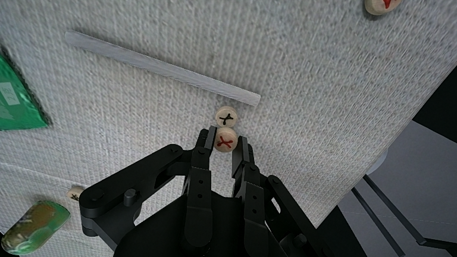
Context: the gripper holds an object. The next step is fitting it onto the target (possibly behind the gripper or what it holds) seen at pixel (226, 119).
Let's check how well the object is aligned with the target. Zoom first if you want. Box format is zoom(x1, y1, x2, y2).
zoom(180, 80, 280, 180)
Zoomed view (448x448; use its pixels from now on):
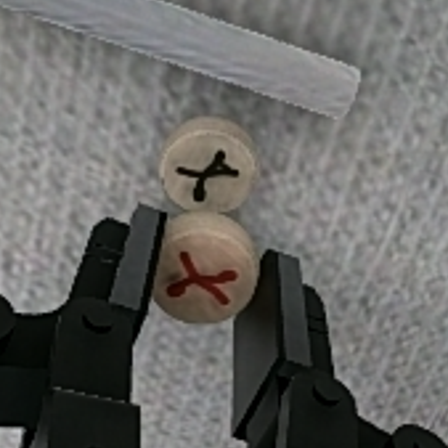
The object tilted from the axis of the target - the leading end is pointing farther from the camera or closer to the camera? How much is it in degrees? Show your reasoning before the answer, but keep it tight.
Leading end at [202, 256]
10 mm back along its center line: [201, 278]
If it were straight, that would be at [200, 281]
The difference has a component of 3.2 px closer to the camera
At about 3.83 px/mm, that's 3.2 / 3.83 = 0.8 mm
Its back end leans asin(0.8 / 10) = 5° that way, so its leading end points farther from the camera
=> 5 deg farther
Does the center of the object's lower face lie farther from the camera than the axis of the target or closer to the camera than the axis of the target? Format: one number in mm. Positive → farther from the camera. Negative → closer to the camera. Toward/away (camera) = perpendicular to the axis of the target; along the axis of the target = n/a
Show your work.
Leading end at [202, 256], target at [208, 175]
Gap along the axis ≈ 23.2 mm
Pushed straight on, it lands at [206, 205]
Its miss has a component of 29.9 px farther from the camera
Scale that way ≈ 3.53 px/mm
Offset = 29.9 / 3.53 = 8.5 mm
=> 8.5
